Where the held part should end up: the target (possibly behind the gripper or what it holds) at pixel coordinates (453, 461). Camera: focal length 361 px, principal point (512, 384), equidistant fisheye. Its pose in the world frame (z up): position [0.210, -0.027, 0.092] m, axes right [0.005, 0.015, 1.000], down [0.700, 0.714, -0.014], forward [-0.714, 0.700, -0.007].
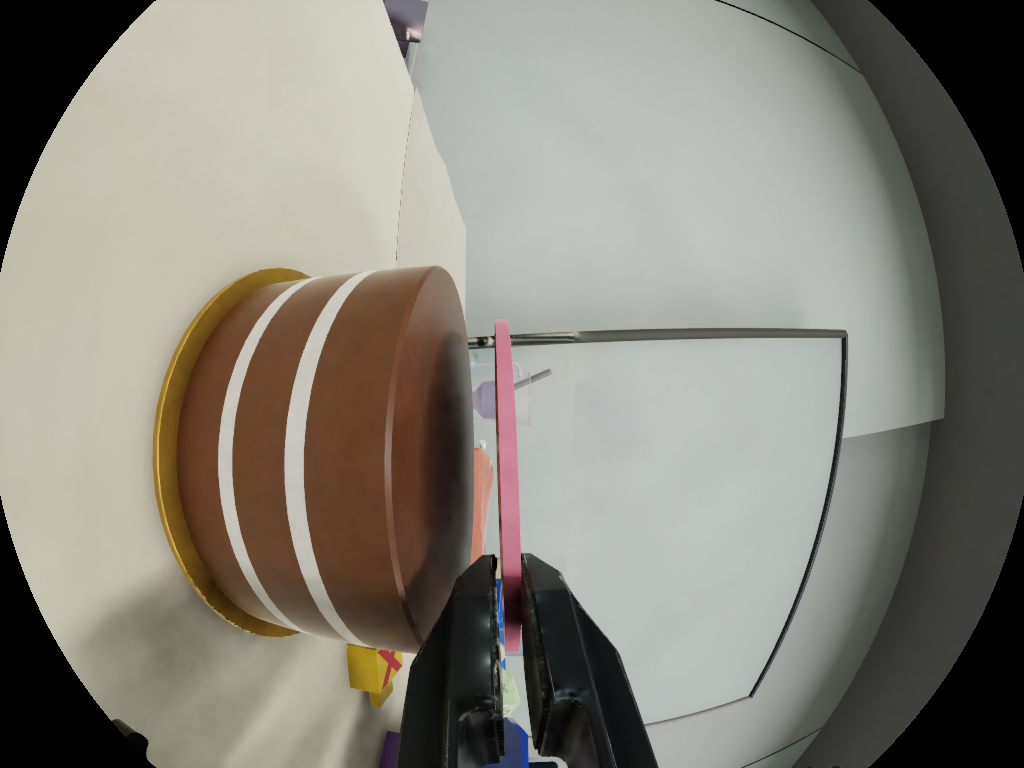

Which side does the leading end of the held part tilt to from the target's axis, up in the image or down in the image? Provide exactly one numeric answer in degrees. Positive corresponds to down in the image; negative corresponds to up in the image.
+1
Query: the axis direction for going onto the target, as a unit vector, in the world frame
[0.00, 0.00, -1.00]
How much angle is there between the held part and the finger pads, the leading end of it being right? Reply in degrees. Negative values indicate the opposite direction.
-90
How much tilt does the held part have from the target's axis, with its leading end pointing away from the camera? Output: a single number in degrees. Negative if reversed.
-3
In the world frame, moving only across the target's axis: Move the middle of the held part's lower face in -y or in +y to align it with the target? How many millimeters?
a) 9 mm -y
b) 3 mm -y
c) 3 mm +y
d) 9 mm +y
a
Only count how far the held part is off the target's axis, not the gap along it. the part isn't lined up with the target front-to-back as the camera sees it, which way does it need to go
forward, toward the camera
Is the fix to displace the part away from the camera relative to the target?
No
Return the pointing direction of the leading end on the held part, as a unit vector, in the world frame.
[0.05, -0.04, -1.00]
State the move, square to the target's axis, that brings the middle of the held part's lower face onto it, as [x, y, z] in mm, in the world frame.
[-5.5, -9.0, 0.0]
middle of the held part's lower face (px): (498, 486)
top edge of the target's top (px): (458, 290)
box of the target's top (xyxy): [389, 265, 474, 655]
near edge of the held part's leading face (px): (500, 495)
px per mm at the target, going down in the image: 2.7
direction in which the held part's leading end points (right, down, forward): [-1.00, 0.02, -0.05]
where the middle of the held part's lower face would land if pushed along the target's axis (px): (455, 486)
